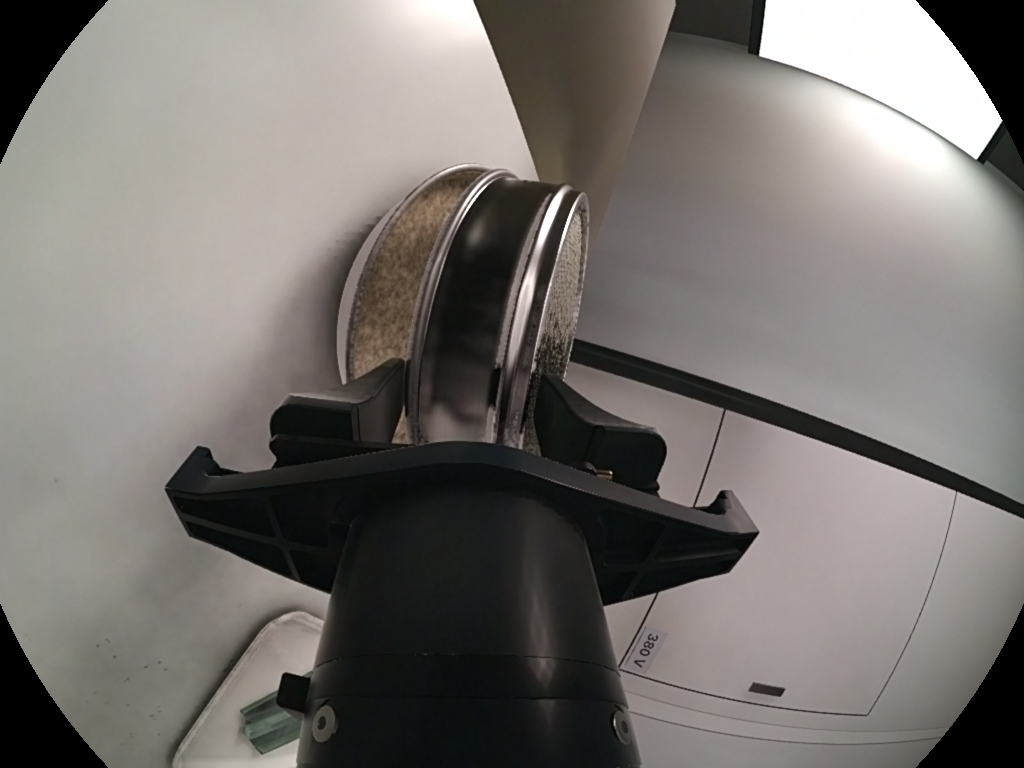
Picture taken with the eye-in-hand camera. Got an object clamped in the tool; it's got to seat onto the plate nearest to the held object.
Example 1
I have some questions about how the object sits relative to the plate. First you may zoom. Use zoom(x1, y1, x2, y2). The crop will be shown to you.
zoom(150, 160, 690, 700)
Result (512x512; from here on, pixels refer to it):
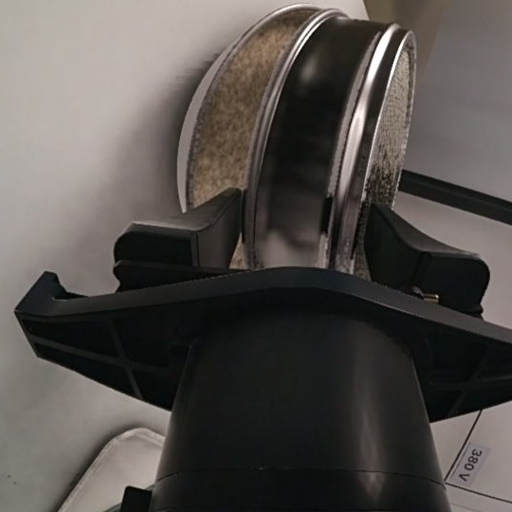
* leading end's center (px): (317, 166)
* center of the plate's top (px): (300, 155)
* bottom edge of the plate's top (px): (263, 292)
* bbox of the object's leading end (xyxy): [238, 9, 358, 317]
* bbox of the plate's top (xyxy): [188, 3, 362, 293]
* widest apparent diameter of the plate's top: 298 px
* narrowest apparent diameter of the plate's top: 160 px
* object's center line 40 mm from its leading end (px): (375, 178)
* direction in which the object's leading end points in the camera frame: [-0.96, -0.22, 0.20]
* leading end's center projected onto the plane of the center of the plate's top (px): (291, 159)
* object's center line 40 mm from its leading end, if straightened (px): (372, 183)
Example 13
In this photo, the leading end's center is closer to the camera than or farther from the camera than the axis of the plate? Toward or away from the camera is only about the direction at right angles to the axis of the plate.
closer
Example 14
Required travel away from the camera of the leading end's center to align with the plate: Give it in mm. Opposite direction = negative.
10.9
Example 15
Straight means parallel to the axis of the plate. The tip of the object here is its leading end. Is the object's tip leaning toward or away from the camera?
It's leaning toward the camera.
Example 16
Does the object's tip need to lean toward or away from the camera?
It needs to lean away from the camera.
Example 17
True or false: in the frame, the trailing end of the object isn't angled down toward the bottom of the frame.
True
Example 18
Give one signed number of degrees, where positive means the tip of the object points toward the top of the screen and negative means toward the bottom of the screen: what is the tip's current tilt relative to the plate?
-5
